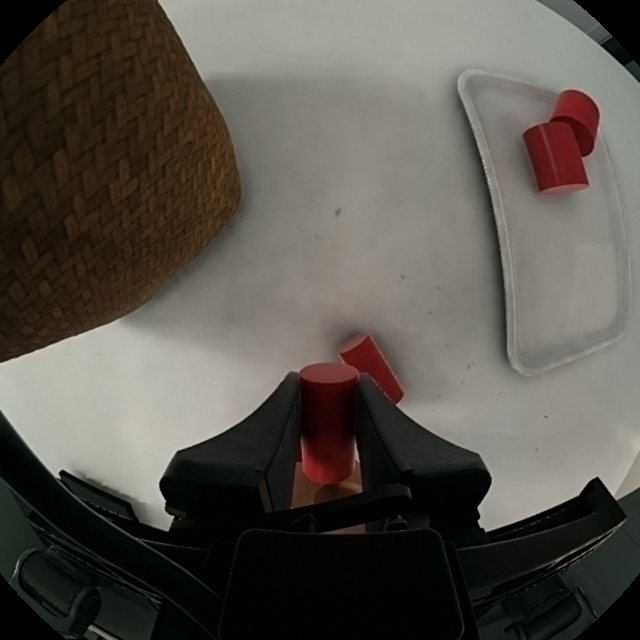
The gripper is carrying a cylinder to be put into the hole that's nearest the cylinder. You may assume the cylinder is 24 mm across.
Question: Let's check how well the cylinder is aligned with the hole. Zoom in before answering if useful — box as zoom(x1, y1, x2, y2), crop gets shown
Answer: zoom(220, 310, 490, 580)
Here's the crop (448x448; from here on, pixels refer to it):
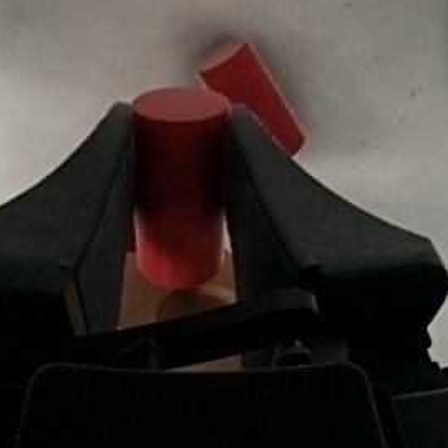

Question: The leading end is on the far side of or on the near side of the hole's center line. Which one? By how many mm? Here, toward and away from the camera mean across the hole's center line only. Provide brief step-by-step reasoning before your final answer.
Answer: Leading end at (180, 261), hole at (202, 313)
Gap along the axis ≈ 12.4 mm
Pushed straight in, it lands at (179, 291)
Its miss has a component of 21.9 px to the far side
Scale that way ≈ 2.31 px/mm
Offset = 21.9 / 2.31 = 9.5 mm
Answer: Far side, 9.5 mm

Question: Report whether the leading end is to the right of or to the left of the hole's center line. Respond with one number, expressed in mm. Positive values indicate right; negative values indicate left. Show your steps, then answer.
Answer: Leading end at (180, 261), hole at (202, 313)
Gap along the axis ≈ 12.4 mm
Pushed straight in, it lands at (179, 291)
Its miss has a component of 23.0 px left
Scale that way ≈ 3.5 px/mm
Offset = 23.0 / 3.5 = 6.6 mm
Answer: -6.6

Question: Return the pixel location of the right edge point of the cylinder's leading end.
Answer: (223, 261)

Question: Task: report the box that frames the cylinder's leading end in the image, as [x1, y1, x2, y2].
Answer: [137, 236, 222, 289]

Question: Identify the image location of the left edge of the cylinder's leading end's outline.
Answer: (137, 259)

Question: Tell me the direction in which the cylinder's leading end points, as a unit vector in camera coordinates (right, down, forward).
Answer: [0.01, 0.98, 0.18]
